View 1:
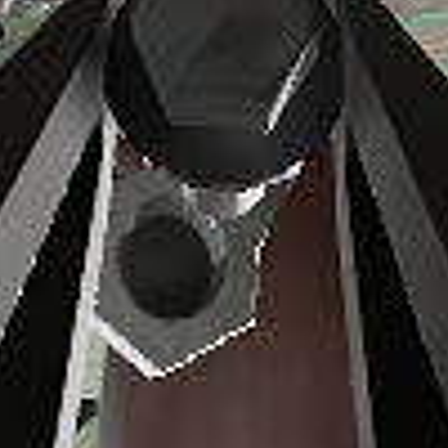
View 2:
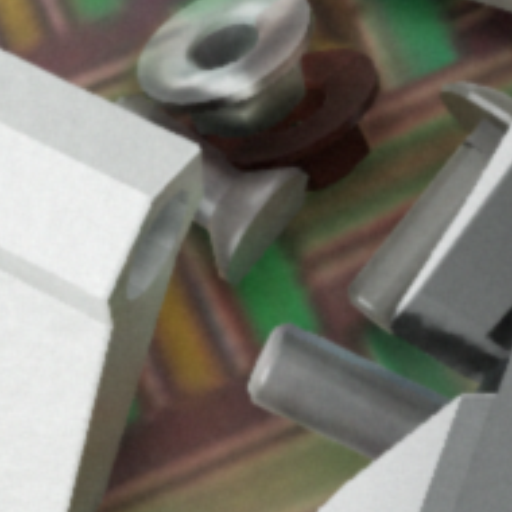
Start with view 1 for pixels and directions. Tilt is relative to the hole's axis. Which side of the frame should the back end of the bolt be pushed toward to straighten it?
Right
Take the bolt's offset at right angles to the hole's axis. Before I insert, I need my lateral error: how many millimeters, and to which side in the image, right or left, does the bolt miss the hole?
4.7 mm, right
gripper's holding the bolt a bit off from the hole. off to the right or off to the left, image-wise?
to the right
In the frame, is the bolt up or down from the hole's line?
It's up from the line in the frame.
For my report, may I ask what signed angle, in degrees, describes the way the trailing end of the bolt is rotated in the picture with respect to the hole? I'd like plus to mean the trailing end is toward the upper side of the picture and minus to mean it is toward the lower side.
+14°
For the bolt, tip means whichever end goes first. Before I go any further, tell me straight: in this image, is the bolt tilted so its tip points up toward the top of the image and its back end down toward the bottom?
No
